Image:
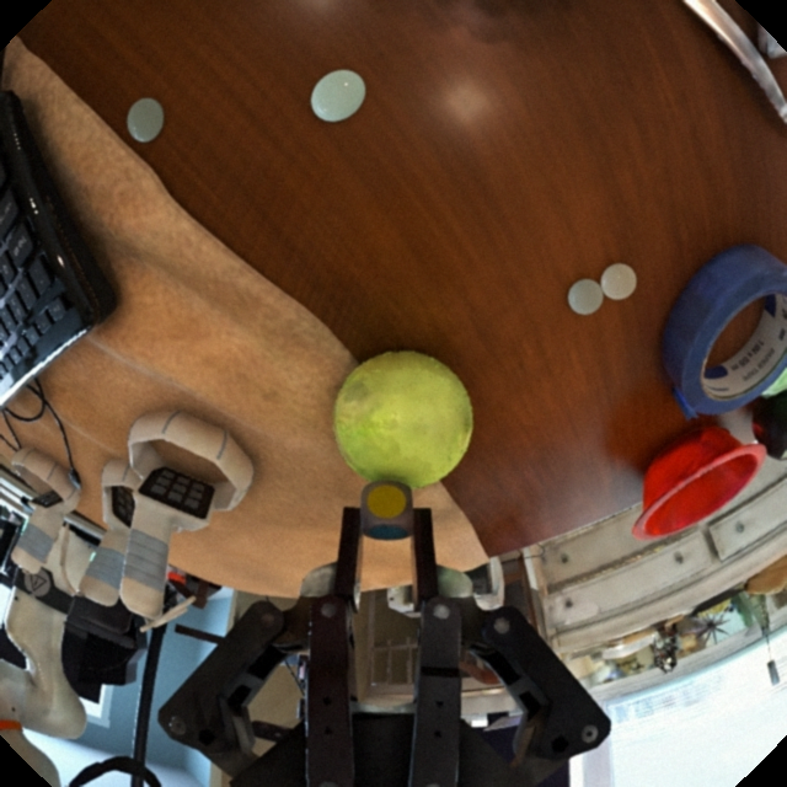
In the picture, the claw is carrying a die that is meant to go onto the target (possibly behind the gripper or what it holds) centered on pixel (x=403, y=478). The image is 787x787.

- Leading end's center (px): [387, 490]
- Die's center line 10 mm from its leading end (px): [387, 512]
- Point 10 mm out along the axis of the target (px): [404, 499]
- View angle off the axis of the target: 57°
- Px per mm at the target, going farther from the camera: 1.3
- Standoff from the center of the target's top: 3.0 mm
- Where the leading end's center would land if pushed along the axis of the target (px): [387, 484]
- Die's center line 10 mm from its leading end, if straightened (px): [386, 511]

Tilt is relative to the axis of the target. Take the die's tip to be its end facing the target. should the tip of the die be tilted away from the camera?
yes

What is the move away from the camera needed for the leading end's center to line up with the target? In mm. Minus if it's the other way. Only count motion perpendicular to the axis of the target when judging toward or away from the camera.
-4.3

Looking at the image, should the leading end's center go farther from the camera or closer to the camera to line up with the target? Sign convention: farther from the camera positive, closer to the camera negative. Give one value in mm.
-4.3
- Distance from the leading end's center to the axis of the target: 8.0 mm
